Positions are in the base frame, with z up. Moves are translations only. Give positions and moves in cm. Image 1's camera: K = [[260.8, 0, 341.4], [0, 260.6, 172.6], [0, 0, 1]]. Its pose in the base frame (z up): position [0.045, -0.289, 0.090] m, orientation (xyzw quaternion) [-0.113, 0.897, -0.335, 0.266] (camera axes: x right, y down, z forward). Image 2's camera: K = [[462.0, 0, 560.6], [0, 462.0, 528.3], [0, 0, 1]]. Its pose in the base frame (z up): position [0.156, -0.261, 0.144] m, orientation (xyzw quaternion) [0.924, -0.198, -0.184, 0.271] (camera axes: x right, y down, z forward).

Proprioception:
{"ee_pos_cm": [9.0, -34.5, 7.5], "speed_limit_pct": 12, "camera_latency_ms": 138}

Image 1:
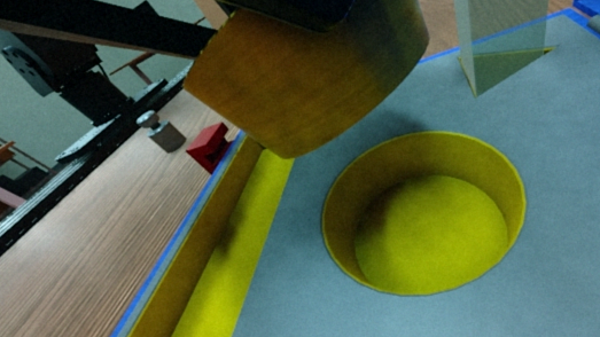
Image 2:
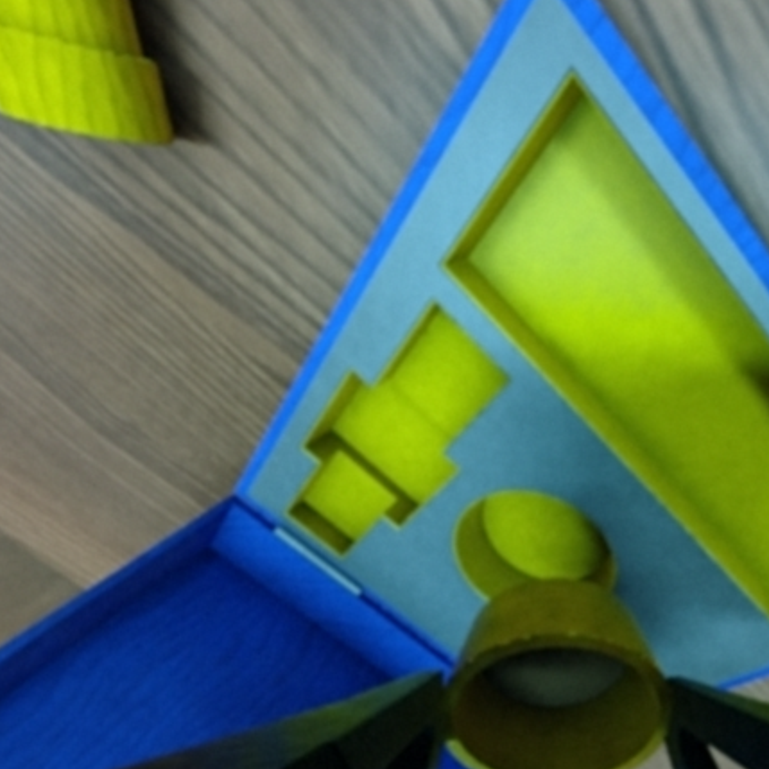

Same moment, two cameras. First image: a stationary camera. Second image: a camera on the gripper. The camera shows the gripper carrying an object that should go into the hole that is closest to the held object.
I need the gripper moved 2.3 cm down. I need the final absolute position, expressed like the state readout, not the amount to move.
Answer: [9.0, -34.5, 5.2]
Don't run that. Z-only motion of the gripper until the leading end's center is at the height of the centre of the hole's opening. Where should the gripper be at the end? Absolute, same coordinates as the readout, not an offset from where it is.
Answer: [9.0, -34.5, 4.4]
